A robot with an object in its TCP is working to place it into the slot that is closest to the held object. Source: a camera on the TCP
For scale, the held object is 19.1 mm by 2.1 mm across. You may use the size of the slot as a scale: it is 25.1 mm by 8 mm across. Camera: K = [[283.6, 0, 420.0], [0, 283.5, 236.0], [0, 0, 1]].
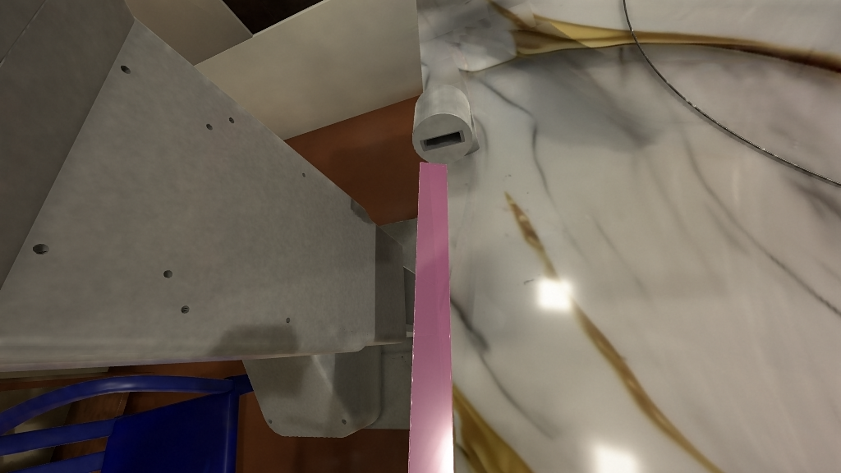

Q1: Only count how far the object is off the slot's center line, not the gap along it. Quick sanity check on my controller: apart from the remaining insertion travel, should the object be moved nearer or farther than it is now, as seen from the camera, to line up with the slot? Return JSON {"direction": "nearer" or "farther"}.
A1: {"direction": "nearer"}
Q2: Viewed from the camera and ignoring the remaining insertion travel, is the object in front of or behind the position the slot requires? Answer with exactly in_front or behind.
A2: behind
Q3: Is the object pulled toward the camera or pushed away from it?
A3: pushed
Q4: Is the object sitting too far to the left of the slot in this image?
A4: Yes
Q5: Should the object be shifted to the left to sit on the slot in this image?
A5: No
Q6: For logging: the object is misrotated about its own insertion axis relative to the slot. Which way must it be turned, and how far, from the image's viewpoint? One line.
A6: counterclockwise 26 degrees
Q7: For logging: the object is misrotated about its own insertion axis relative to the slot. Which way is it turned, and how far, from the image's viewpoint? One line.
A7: clockwise 26 degrees
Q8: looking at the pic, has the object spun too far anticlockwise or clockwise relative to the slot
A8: clockwise
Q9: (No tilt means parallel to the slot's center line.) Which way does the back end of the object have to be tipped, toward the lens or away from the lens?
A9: Toward the lens
